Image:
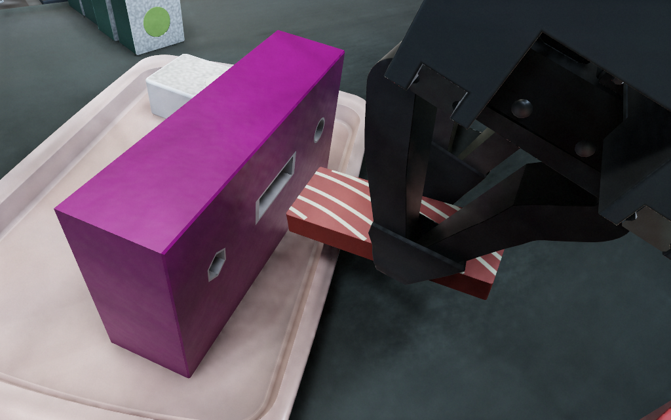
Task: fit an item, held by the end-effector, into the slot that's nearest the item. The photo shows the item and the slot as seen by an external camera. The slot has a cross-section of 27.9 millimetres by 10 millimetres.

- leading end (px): (304, 197)
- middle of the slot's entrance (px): (276, 186)
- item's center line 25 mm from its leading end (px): (365, 217)
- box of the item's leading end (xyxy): [284, 166, 321, 230]
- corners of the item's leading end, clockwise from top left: (319, 166), (321, 183), (287, 230), (284, 213)
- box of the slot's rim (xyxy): [258, 155, 293, 219]
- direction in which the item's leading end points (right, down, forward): [-0.90, -0.29, 0.33]
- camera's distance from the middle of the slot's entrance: 17.6 cm
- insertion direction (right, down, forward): [-0.92, -0.34, 0.17]
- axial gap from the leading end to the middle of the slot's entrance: 11.4 mm
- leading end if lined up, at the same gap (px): (304, 196)
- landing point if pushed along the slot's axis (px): (276, 187)
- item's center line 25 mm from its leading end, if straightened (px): (366, 220)
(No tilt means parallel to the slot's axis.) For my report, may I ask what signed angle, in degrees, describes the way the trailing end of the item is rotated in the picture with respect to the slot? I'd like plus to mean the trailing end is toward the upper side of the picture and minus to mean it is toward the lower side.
+2°
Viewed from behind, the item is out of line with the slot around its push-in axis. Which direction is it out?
Counterclockwise
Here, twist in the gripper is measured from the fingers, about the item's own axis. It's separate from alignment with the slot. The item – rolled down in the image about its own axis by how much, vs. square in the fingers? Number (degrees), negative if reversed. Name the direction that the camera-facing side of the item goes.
6
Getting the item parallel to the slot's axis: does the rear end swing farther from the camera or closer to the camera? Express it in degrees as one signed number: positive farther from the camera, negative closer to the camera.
9
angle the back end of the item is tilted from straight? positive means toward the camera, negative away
+9°
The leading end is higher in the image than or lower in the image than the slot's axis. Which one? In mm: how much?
0.4 mm lower
